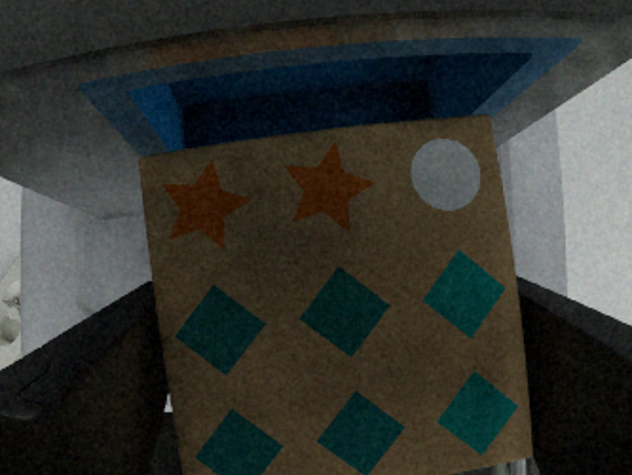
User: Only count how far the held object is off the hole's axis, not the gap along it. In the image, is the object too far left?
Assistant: Yes

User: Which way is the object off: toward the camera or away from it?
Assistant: Away from the camera, 11.5 mm.

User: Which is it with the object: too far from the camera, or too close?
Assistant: Too far from the camera, 11.5 mm.

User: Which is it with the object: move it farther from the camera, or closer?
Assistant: Move it closer to the camera, 11.5 mm.
